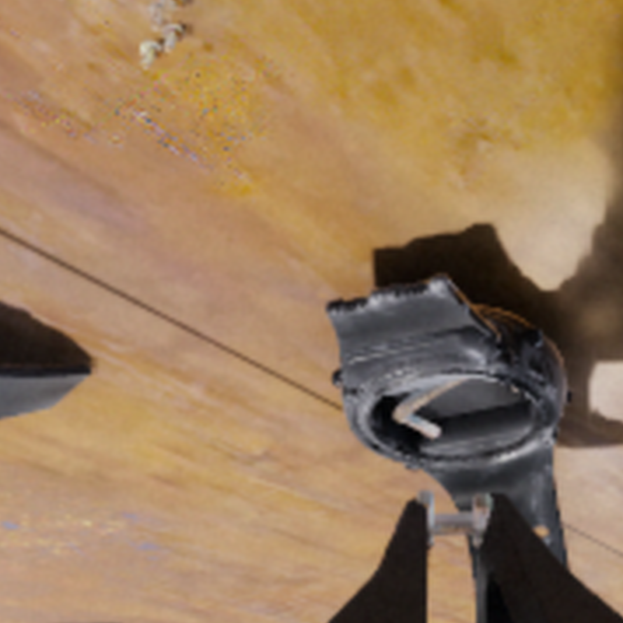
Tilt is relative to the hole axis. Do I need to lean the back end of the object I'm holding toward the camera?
No.
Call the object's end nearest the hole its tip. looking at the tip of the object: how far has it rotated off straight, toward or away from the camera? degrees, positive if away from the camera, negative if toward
+15°
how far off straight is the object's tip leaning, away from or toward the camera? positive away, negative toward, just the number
+15°
